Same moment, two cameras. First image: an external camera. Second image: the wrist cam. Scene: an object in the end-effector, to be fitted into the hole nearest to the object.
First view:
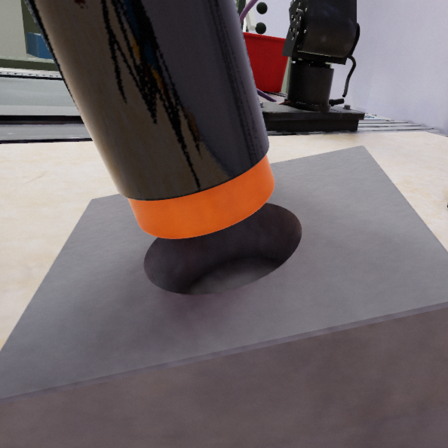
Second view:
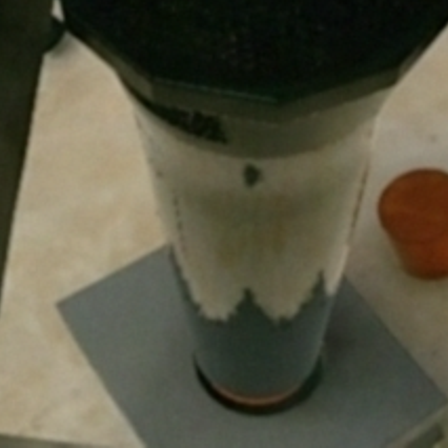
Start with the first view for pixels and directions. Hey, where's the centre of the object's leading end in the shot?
[208, 202]

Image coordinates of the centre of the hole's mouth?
[223, 241]

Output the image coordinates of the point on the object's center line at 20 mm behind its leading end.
[178, 115]

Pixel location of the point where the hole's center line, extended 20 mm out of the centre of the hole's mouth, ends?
[200, 163]

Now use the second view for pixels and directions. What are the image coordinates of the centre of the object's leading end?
[256, 351]

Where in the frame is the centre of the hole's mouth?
[259, 355]

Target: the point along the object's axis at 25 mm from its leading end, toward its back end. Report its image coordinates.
[256, 329]

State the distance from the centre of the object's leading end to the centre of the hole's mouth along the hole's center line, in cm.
1.0

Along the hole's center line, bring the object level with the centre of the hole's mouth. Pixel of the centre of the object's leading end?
[257, 361]

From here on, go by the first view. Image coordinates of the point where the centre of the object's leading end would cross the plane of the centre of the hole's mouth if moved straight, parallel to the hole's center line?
[219, 238]

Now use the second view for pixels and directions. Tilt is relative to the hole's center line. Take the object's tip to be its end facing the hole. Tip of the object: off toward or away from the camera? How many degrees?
Away, 3°

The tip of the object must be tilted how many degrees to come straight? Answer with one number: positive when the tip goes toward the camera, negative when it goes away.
+3°

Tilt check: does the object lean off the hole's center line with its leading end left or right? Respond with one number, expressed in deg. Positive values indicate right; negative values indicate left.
-1

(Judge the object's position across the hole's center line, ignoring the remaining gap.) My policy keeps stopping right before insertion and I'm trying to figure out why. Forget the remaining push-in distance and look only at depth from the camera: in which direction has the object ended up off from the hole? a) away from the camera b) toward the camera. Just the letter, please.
b
